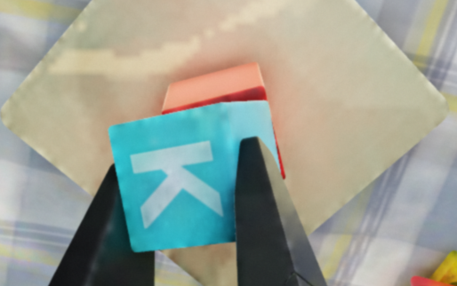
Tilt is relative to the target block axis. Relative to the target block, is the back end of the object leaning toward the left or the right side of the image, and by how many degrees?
Toward the left side, 22 degrees
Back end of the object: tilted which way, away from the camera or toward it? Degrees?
Toward the camera, 16°
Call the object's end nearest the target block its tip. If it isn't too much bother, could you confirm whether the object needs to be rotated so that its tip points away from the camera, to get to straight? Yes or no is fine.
No
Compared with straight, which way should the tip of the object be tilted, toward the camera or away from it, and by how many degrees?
Toward the camera, 16°
